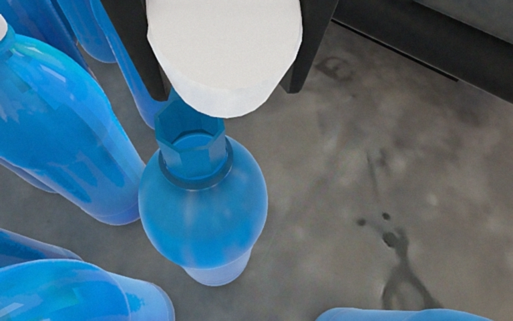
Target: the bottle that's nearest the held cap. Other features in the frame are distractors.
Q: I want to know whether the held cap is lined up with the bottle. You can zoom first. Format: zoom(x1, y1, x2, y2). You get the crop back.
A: zoom(110, 0, 330, 220)
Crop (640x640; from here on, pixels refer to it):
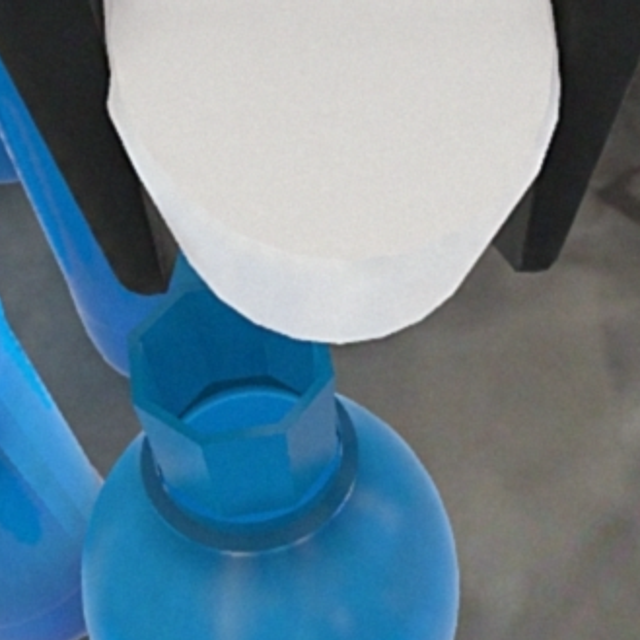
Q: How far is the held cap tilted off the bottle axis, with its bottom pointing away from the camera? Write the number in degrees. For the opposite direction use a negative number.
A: 26
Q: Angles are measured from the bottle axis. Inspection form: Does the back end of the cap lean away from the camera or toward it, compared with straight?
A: The back end leans 26° toward the camera.
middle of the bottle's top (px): (230,355)
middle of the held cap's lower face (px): (332,179)
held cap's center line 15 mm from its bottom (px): (336,105)
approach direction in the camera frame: [-0.09, 0.46, 0.88]
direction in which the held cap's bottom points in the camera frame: [-0.13, 0.02, 0.99]
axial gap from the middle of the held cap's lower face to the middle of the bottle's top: 27.3 mm
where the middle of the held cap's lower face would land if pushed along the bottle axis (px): (335,349)
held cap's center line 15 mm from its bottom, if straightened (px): (330,30)
